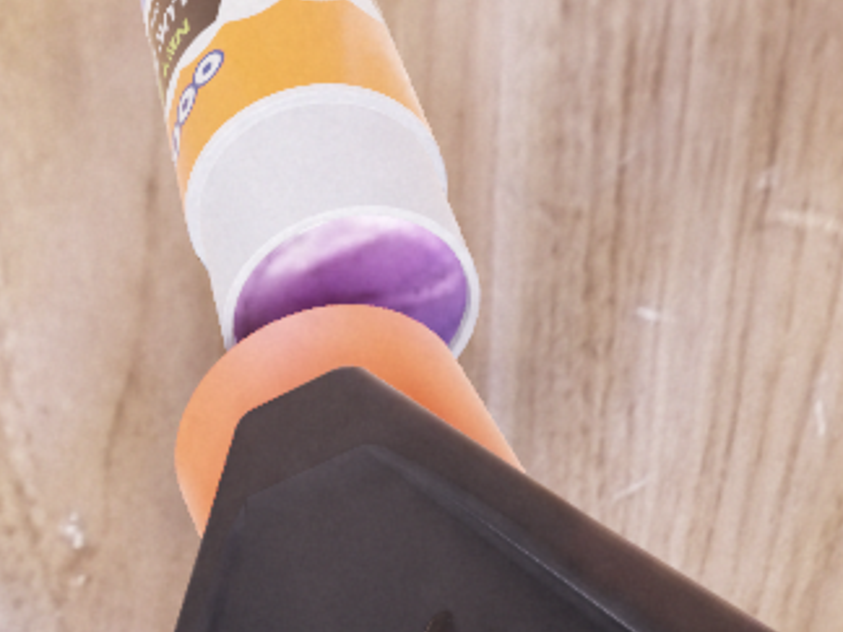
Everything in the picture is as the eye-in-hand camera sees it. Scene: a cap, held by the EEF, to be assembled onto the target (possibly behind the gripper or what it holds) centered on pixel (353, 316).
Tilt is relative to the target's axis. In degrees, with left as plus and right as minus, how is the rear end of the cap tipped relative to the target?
-8°

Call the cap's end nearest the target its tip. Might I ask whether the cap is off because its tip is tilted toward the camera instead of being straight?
No

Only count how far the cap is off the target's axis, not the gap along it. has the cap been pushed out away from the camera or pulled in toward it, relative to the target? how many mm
pushed out away from the camera, 2.5 mm

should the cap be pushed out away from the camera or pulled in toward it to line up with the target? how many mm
pulled in toward the camera, 2.5 mm

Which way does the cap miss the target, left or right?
left

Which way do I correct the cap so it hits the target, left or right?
right
